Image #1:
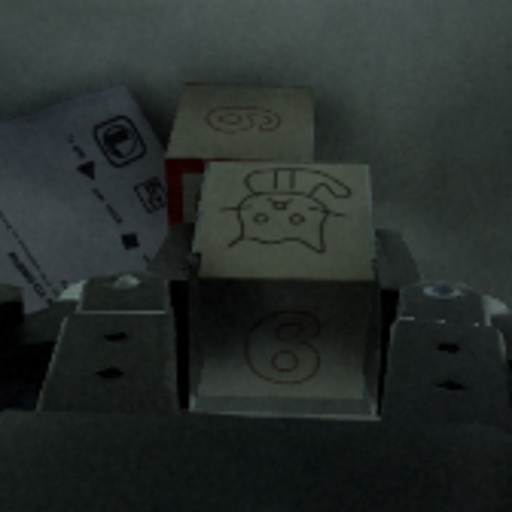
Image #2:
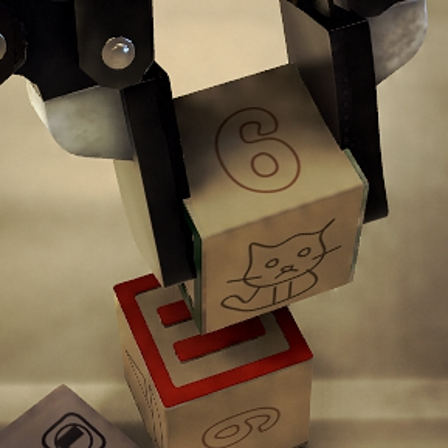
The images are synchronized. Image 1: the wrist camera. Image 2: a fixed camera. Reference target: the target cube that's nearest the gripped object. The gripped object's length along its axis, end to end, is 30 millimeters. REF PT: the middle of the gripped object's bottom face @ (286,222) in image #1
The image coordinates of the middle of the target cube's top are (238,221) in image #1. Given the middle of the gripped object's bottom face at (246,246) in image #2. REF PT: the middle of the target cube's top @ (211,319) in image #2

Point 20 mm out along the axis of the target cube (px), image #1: (230,286)
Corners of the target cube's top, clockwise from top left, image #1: (163,157), (313,162), (307,280), (170,275)
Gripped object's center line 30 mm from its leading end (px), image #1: (282,342)
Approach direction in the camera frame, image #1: [0.02, -0.54, 0.84]
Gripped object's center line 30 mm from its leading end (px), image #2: (251,145)
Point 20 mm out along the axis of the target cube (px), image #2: (207,252)
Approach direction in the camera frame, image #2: [0.01, 0.64, 0.77]
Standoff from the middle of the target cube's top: 9 mm
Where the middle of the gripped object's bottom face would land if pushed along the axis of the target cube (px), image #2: (246,276)
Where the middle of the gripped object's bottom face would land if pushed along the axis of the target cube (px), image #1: (288,195)
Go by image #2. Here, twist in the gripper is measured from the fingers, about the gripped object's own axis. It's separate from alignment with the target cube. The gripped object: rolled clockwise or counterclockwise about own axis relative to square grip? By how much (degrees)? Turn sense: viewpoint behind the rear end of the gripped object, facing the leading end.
Counterclockwise, 1 degree
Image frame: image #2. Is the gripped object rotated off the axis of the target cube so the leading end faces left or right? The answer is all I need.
Left
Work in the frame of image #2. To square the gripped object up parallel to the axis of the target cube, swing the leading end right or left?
Right
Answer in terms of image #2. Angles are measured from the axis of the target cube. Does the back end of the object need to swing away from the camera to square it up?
Yes
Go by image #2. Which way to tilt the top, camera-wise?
Away from the camera.
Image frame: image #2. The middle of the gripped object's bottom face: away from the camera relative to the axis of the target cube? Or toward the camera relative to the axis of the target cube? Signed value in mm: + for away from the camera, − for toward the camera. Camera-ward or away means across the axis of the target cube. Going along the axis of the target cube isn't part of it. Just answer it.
10
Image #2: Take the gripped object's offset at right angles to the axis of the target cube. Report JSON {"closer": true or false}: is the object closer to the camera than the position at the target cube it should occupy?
{"closer": false}
